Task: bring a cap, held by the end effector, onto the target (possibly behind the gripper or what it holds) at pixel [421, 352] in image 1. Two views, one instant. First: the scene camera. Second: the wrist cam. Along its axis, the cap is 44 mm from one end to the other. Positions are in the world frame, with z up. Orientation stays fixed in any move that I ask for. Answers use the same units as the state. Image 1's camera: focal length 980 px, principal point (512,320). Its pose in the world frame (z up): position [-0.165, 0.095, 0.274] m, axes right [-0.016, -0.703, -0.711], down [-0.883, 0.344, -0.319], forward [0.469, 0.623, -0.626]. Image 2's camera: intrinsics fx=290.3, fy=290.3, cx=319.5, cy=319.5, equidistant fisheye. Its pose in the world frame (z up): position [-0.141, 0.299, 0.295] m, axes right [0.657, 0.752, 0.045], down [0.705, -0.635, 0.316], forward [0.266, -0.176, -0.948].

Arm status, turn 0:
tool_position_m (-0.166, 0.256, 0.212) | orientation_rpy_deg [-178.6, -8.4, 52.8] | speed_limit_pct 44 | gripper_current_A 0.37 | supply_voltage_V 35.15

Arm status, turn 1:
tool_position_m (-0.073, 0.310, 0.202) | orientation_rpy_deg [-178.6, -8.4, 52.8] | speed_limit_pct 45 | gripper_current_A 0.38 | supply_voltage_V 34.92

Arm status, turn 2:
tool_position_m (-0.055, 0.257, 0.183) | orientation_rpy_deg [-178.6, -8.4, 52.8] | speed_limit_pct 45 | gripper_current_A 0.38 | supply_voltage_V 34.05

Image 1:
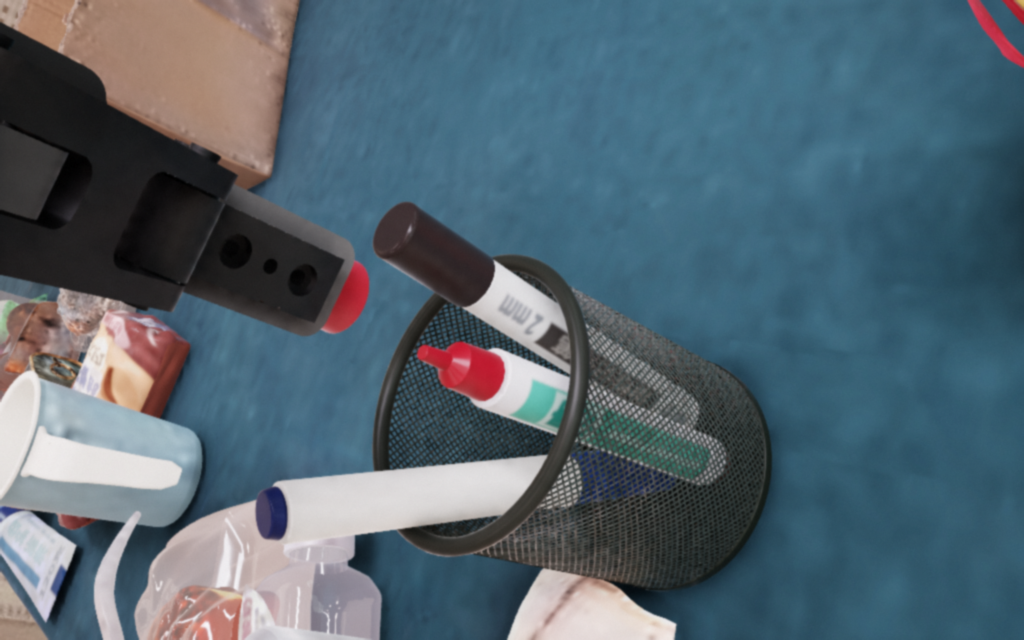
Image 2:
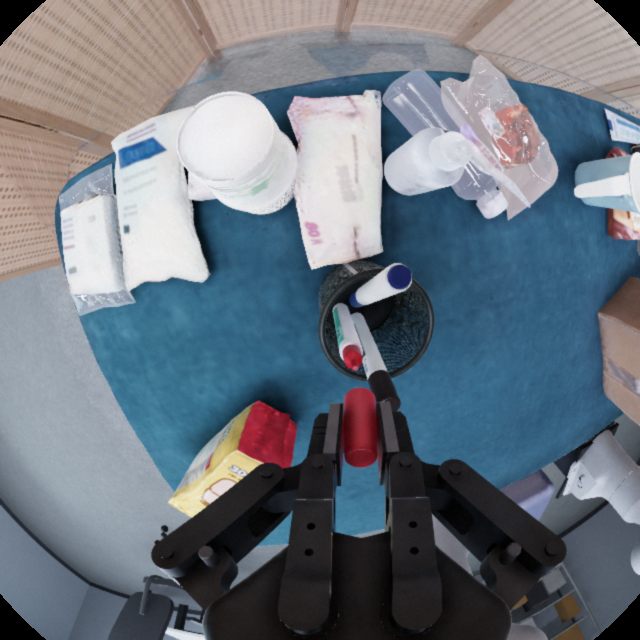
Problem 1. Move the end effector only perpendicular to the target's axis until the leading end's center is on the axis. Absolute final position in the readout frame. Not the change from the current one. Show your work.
Now at (-0.055, 0.257, 0.183)
Move by (-0.003, 0.005, 0.000)
x: -0.055 - 0.003 = -0.058
y: 0.257 + 0.005 = 0.262
z: 0.183 + 0.000 = 0.183
=> (-0.058, 0.262, 0.183)

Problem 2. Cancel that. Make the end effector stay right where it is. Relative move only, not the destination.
(0.000, 0.000, 0.000)
